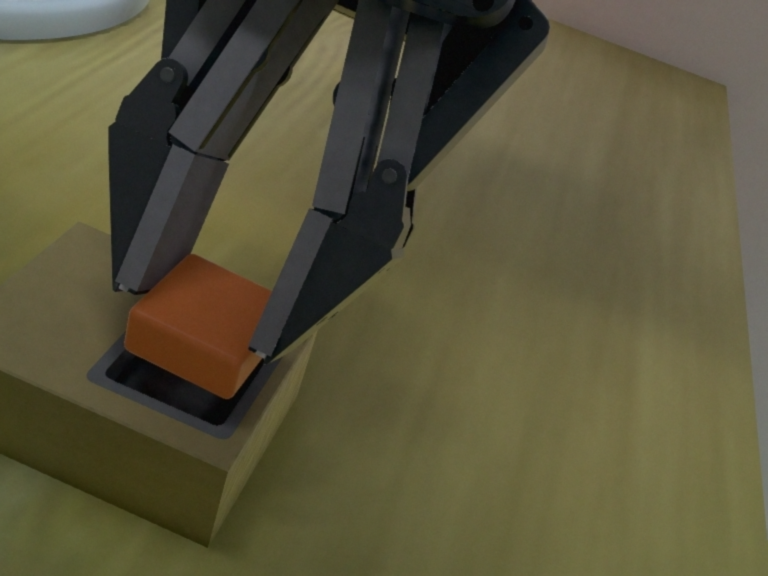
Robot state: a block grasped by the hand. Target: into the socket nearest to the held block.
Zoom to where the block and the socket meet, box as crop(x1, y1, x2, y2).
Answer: crop(0, 170, 360, 530)
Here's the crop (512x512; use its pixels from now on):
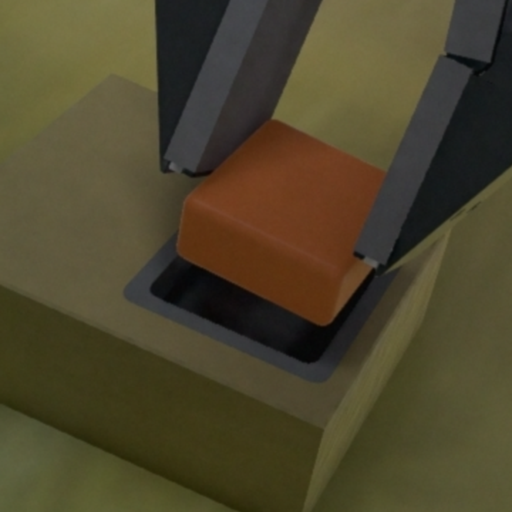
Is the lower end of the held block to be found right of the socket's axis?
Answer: yes
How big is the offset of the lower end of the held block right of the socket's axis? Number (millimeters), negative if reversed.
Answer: +2.3
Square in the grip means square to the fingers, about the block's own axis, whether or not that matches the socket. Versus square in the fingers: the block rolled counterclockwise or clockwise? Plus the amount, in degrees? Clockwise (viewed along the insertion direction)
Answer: 0°
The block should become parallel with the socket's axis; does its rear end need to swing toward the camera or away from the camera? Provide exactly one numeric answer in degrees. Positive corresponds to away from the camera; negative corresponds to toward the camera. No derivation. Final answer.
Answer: 0
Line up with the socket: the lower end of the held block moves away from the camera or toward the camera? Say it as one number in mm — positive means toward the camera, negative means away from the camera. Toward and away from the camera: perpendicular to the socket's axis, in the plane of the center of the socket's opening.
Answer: +0.3
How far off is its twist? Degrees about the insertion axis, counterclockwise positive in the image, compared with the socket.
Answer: -3
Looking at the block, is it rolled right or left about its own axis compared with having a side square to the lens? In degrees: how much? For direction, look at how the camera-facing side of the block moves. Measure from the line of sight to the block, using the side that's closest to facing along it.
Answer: 20° left
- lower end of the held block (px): (290, 246)
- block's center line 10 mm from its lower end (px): (299, 207)
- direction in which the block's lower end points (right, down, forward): [-0.29, 0.75, 0.59]
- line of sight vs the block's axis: 47°
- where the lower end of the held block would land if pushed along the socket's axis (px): (284, 274)
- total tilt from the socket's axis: 1°
